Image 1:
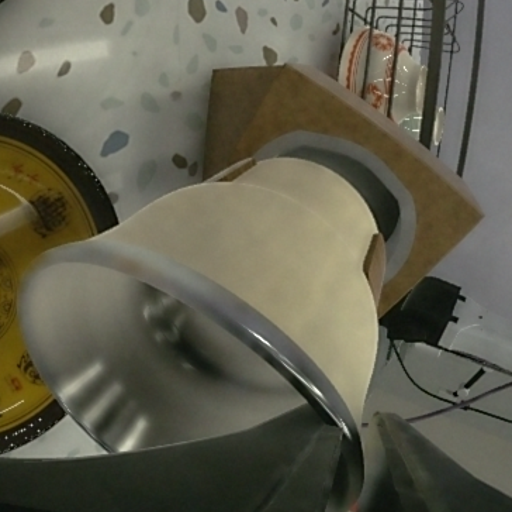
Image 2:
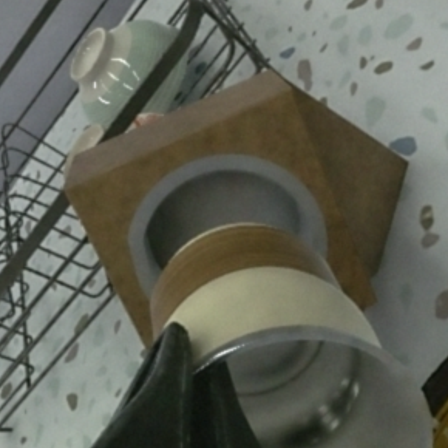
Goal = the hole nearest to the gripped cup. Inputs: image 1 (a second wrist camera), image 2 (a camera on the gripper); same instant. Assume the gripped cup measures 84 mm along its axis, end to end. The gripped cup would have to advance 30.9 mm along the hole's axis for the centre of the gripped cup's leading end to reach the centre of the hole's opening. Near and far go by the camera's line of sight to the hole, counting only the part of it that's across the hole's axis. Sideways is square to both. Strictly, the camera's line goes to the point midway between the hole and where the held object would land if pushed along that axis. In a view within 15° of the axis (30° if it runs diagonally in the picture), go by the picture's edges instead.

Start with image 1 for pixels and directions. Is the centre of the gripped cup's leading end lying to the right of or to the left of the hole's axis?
left
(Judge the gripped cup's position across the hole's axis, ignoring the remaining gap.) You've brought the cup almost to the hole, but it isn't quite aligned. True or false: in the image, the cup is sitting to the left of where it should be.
True
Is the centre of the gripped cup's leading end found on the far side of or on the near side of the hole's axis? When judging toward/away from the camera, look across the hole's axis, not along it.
near side
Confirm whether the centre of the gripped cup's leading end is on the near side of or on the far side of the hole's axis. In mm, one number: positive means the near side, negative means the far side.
+2
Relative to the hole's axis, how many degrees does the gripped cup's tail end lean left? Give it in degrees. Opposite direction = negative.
+3
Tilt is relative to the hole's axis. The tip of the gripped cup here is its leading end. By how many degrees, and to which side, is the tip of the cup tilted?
3° to the right
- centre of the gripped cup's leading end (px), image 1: (291,244)
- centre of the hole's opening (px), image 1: (320,223)
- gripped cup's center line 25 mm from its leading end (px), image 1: (266,279)
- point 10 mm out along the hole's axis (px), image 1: (315,232)
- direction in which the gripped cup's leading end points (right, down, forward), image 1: [0.29, -0.50, 0.82]
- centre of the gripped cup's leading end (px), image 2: (240,300)
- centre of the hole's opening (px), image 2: (227,251)
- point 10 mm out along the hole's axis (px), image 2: (230,261)
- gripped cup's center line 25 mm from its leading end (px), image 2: (252,337)
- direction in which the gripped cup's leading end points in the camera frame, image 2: [-0.10, -0.29, 0.95]
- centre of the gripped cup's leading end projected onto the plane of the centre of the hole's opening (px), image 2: (231,265)
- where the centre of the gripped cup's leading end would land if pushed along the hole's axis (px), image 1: (309,212)
